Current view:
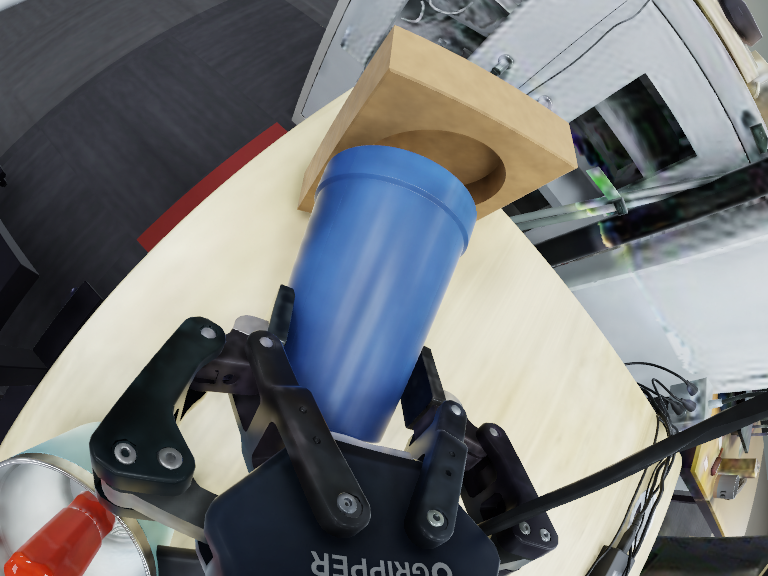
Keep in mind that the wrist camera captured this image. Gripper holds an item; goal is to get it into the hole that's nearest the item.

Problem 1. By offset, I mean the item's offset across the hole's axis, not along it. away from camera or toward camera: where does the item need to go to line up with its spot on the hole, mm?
away from camera, 8 mm
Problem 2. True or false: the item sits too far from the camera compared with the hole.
False
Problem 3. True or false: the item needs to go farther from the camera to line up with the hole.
True
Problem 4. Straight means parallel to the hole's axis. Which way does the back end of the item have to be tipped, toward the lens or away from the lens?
Away from the lens
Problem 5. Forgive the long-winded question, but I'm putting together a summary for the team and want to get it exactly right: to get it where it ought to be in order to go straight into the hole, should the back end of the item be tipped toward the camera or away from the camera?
Away
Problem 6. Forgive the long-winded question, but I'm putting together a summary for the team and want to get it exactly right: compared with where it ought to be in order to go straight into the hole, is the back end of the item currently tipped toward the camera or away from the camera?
Toward
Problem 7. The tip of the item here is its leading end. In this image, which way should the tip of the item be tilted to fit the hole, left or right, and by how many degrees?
Left, 13.3 degrees
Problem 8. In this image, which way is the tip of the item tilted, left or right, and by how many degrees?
Right, 13.3 degrees
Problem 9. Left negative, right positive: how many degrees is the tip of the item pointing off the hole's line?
13.3°
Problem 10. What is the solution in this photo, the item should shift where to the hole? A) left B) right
B
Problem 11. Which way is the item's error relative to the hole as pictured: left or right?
Left
